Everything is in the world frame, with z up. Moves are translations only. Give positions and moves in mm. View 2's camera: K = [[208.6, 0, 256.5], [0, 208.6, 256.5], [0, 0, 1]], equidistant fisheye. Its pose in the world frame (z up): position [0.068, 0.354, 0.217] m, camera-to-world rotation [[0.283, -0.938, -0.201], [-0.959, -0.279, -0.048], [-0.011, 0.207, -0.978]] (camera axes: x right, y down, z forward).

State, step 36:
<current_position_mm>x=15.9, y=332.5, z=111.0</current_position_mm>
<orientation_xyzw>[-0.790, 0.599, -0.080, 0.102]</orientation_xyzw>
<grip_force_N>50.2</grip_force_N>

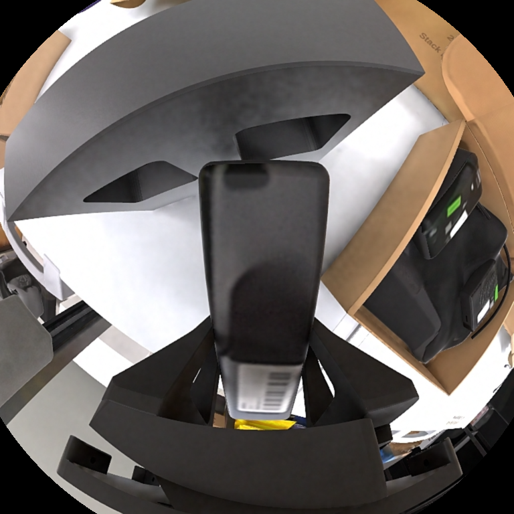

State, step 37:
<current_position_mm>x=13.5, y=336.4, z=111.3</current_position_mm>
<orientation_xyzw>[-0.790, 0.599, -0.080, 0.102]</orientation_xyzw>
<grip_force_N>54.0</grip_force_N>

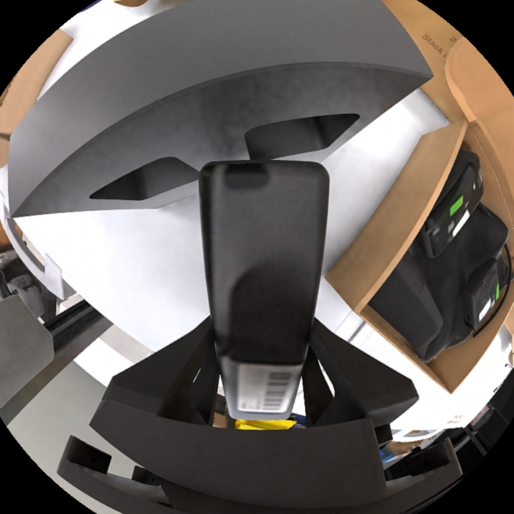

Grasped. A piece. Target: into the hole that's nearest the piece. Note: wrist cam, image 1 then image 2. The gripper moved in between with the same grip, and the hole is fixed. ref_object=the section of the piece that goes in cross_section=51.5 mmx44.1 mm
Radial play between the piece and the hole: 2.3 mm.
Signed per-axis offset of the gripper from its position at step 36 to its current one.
x=-2.4, y=3.9, z=0.3
